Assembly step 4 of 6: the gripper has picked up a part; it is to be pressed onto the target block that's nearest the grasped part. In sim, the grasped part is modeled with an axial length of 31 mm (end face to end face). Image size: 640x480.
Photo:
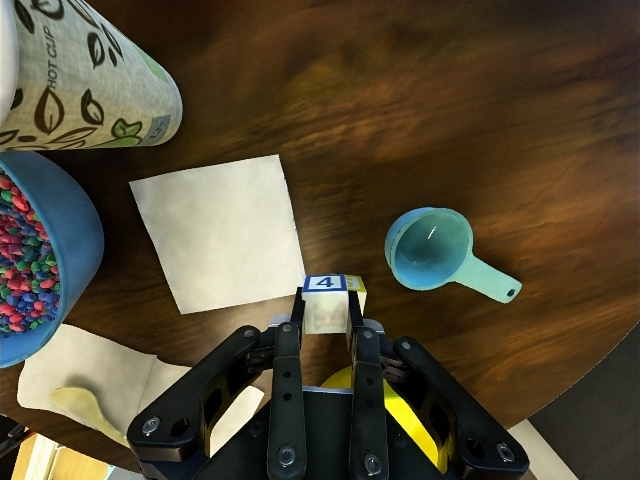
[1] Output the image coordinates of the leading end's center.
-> (326, 292)
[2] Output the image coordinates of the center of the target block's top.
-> (345, 307)
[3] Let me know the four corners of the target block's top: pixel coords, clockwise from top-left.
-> (329, 288), (367, 292), (361, 324), (325, 321)
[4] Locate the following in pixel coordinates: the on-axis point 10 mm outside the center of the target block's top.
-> (347, 314)
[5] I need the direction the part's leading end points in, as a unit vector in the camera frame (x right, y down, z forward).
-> [0.03, -0.21, 0.98]
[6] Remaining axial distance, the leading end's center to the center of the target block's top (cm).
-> 0.2 cm
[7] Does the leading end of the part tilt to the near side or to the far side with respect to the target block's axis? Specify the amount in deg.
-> 5 deg to the far side
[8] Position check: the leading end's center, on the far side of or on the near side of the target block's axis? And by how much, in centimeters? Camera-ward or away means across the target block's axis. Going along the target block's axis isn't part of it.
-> 1.6 cm to the near side
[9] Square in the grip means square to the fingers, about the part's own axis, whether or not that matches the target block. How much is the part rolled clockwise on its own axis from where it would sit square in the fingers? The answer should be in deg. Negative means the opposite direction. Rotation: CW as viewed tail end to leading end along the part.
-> -8
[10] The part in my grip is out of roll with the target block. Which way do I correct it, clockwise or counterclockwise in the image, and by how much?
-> Clockwise, by 10°.
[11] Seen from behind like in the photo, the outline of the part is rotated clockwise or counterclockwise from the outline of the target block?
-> counterclockwise
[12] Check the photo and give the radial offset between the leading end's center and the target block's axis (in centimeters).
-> 2.1
